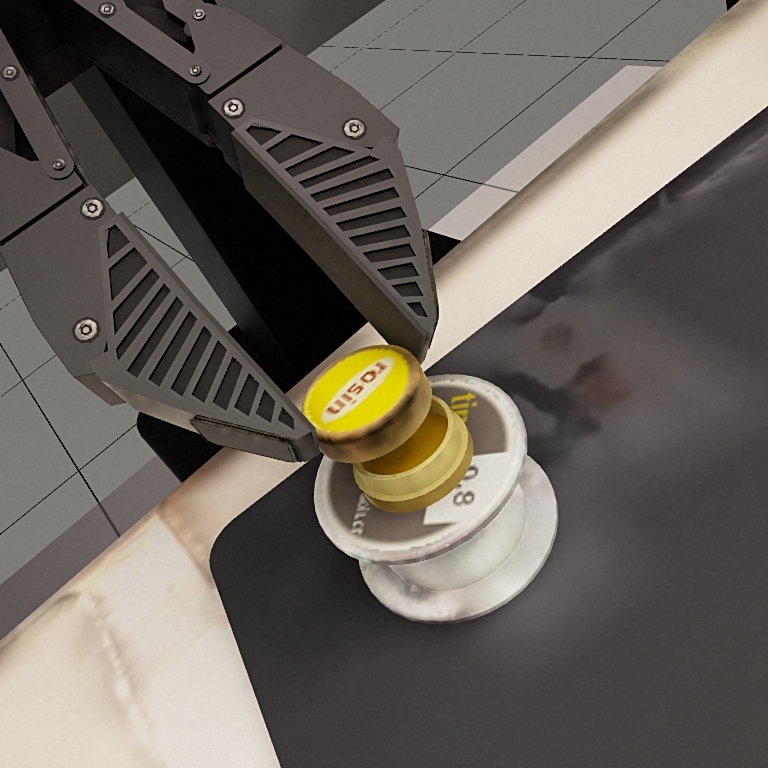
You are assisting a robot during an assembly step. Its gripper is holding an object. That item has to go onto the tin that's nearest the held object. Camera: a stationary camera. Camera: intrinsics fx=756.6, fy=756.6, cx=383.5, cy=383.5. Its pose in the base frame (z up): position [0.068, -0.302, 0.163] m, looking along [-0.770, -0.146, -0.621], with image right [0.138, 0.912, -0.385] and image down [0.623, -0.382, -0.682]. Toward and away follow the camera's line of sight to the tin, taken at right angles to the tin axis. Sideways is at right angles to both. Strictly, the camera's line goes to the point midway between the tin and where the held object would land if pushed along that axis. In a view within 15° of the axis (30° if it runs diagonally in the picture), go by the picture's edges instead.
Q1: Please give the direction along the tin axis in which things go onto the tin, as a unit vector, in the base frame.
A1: [0.00, 0.00, -1.00]
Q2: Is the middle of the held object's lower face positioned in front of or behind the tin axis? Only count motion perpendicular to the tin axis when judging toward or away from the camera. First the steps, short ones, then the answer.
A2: Lower end at [372, 411], tin at [399, 433]
Gap along the axis ≈ 8.7 mm
Pushed straight on, it lands at [386, 435]
Its miss has a component of 5.4 px away from the viewer
Scale that way ≈ 2.81 px/mm
Offset = 5.4 / 2.81 = 1.9 mm
So: behind
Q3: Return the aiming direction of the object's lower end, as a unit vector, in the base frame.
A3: [0.00, 0.02, -1.00]
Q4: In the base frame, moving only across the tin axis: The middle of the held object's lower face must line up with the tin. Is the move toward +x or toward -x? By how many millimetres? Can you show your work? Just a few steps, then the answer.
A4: Move to the right ≈ 2.9 mm, along [-0.22, 0.98, 0.00]
Move away from the viewer ≈ -1.9 mm, along [-0.98, -0.22, 0.00]
x: 2.9 × -0.22 + -1.9 × -0.98 = 1.2 mm
So: 1.2 mm +x
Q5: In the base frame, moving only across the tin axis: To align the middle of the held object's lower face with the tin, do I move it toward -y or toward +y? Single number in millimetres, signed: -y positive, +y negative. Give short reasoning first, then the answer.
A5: Move to the right ≈ 2.9 mm, along [-0.22, 0.98, 0.00]
Move away from the viewer ≈ -1.9 mm, along [-0.98, -0.22, 0.00]
y: 2.9 × 0.98 + -1.9 × -0.22 = 3.3 mm
So: -3.3
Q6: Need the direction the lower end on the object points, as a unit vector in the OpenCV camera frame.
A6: [0.40, 0.67, 0.62]
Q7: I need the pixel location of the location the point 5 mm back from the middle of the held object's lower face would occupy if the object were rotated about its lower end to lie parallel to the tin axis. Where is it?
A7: [363, 397]
